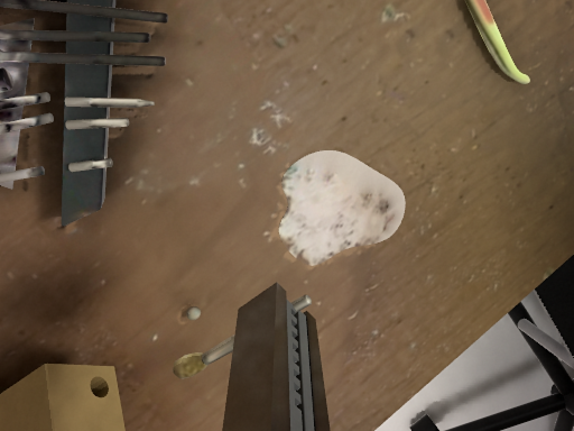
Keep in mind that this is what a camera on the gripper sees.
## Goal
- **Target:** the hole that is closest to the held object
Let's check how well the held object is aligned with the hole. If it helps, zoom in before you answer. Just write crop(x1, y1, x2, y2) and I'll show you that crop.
crop(60, 221, 270, 431)
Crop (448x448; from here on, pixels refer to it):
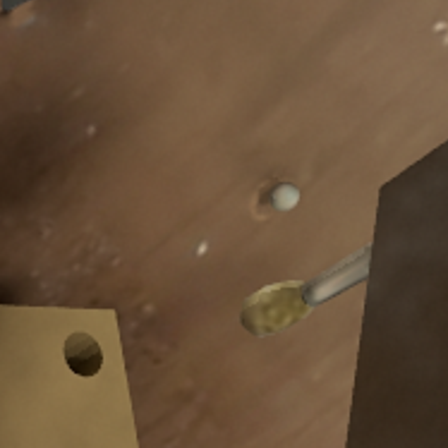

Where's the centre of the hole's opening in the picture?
(83, 354)

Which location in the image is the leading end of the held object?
(247, 323)

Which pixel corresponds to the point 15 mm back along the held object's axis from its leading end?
(332, 273)

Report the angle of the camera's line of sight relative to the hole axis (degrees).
43

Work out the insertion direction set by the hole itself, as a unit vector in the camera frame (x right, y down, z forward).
[-0.76, 0.50, 0.41]

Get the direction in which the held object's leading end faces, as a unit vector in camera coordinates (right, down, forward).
[-0.76, 0.51, 0.41]

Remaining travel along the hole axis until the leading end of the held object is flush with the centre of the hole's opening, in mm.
33 mm

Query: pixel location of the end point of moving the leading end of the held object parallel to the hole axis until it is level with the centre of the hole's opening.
(80, 419)

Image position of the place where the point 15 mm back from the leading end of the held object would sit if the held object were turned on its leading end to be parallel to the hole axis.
(332, 274)

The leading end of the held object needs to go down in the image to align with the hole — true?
No

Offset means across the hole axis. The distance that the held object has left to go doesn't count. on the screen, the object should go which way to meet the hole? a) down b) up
b

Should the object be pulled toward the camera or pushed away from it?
pushed

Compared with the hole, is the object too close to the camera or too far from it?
Too close

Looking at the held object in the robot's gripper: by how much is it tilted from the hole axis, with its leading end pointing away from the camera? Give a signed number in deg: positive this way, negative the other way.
0
